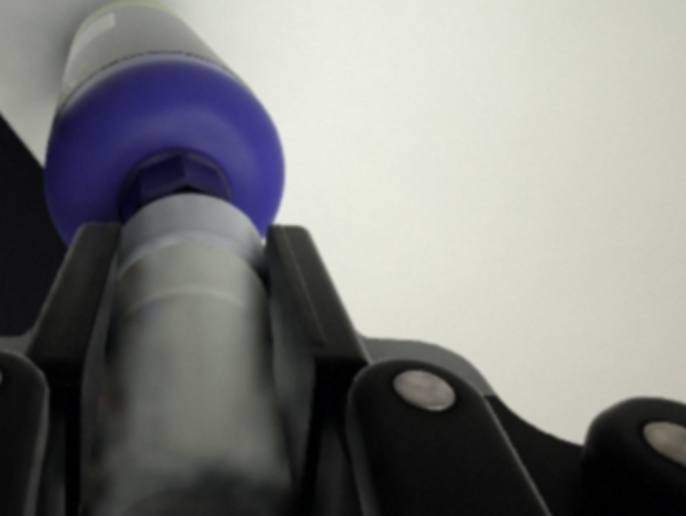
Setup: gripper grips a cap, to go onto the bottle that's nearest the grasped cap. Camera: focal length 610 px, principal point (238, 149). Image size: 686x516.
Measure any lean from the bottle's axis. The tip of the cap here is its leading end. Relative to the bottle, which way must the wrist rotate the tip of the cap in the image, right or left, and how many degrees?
Left, 7 degrees
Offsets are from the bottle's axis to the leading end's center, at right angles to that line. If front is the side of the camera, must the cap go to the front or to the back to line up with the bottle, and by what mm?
To the front, 3.7 mm.
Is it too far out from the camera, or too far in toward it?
Too far out from the camera, 3.7 mm.
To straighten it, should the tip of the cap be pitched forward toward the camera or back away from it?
The tip should be pitched forward toward the camera.
